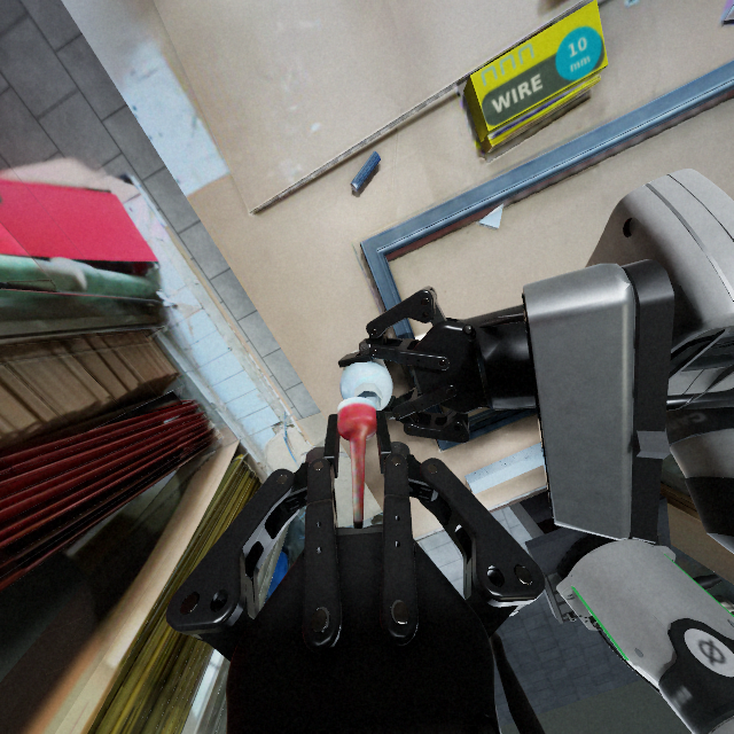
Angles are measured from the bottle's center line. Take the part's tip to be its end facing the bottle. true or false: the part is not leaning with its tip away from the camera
true

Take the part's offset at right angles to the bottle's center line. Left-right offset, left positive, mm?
9 mm

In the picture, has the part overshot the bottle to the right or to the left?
It has overshot to the left.

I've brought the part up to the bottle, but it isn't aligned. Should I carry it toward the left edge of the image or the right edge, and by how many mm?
The right edge, 9 mm
